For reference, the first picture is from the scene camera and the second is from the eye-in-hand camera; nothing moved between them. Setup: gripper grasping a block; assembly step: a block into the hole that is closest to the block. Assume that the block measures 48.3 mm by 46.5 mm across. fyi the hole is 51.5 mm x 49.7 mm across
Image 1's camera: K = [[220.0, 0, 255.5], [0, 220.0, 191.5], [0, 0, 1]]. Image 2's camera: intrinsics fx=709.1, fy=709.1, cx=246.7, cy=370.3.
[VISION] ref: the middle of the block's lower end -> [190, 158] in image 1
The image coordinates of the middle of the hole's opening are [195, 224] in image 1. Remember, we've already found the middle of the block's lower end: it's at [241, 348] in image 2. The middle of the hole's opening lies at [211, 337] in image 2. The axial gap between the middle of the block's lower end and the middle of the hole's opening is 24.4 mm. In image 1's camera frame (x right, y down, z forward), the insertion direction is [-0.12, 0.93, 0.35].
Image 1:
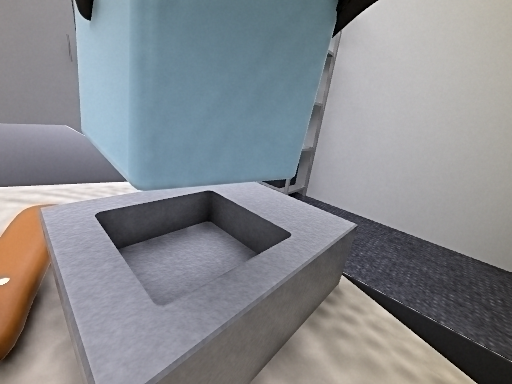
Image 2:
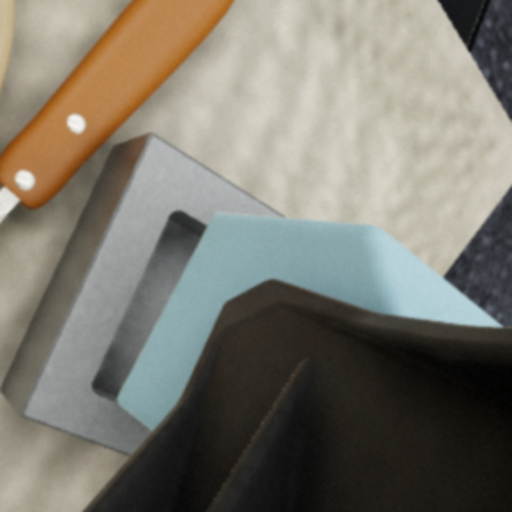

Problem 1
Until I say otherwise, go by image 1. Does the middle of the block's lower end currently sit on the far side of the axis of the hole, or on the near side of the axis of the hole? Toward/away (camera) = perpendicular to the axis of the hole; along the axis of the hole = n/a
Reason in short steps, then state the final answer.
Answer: Image 1: leading end at [190, 158], hole at [195, 224]
Image 2: leading end at [241, 348], hole at [211, 337]
Let g be the gap along the axis, d the offset away from image 1's camera, and s the offset to the right in image 1
s ≈ -2.2 mm
In image 1 it looks 20.0 mm out along the axis: 0.87 g + 0.49 d + 0.01 s = 20.0
In image 2 it looks 0.4 mm across the axis (down is positive): -0.77 d + 0.64 s = 0.4
Solving: g = 24.3 mm, d = -2.3 mm
So: near side

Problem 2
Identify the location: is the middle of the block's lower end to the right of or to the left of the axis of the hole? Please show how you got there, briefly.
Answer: Leading end at [190, 158], hole at [195, 224]
Gap along the axis ≈ 24.4 mm
Pushed straight in, it lands at [188, 227]
Its miss has a component of 6.7 px left
Scale that way ≈ 2.96 px/mm
Offset = 6.7 / 2.96 = 2.3 mm
So: left

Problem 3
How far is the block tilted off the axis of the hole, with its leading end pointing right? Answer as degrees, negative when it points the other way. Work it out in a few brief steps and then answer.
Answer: Leading end at [190, 158]
30 mm back along its center line: [202, 46]
If it were straight, that would be at [193, 44]
The difference has a component of 9.3 px right
At about 4.05 px/mm, that's 9.3 / 4.05 = 2.3 mm
Its tail end leans asin(2.3 / 30) = 4° that way, so its leading end points left
So: -4

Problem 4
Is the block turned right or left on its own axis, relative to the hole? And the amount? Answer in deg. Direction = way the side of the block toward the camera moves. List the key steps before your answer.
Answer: Across its leading end, its midline runs from [99, 156] to [246, 159]
Matched to the hole, that would run from [100, 157] to [244, 158]
So it's rolled about 3° left
So: left, 3°
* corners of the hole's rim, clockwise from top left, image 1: [92, 213], [210, 189], [294, 234], [158, 309]
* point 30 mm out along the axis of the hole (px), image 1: [198, 139]
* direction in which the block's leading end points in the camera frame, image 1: [-0.20, 0.93, 0.32]
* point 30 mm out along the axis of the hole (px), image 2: [264, 354]
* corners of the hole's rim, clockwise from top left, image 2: [173, 206], [319, 291], [245, 454], [88, 391]
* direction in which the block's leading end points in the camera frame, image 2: [-0.49, -0.23, 0.84]
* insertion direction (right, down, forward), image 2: [-0.45, -0.17, 0.87]
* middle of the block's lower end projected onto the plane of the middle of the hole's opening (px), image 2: [200, 335]
